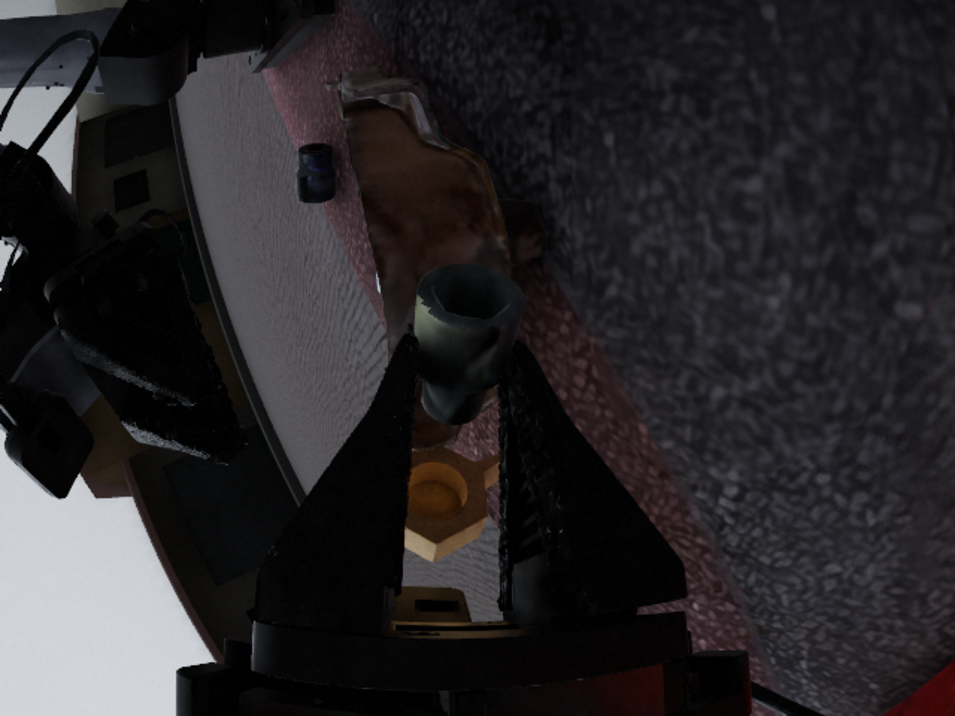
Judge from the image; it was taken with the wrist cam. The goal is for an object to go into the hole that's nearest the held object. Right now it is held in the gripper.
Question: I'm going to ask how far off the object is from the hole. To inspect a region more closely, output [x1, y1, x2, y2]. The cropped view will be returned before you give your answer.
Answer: [220, 250, 630, 660]
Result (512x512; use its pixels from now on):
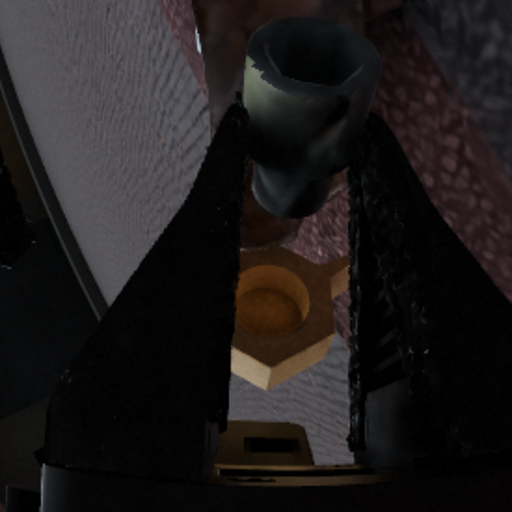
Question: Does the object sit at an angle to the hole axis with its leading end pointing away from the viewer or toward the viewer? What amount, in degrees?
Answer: toward, 1 deg
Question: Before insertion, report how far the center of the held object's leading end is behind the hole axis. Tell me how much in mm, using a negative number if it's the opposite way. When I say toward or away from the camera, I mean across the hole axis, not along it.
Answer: -9.8
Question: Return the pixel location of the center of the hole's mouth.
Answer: (269, 299)
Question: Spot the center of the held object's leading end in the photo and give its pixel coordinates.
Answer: (290, 188)
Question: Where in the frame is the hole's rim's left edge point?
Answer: (229, 292)
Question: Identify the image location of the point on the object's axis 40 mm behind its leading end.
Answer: (313, 62)
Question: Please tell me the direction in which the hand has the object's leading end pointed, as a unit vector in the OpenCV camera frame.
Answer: [-0.15, 0.70, 0.70]
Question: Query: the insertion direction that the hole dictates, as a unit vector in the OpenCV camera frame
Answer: [-0.15, 0.69, 0.71]
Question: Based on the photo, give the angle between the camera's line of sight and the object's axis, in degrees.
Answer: 39 deg
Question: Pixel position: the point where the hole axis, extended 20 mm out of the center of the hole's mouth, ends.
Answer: (273, 274)
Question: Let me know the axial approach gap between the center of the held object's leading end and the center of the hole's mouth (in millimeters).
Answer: 82.2 mm
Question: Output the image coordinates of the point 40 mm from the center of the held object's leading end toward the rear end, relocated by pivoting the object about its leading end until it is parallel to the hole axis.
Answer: (313, 63)
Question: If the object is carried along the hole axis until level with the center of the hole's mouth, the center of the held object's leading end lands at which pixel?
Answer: (267, 322)
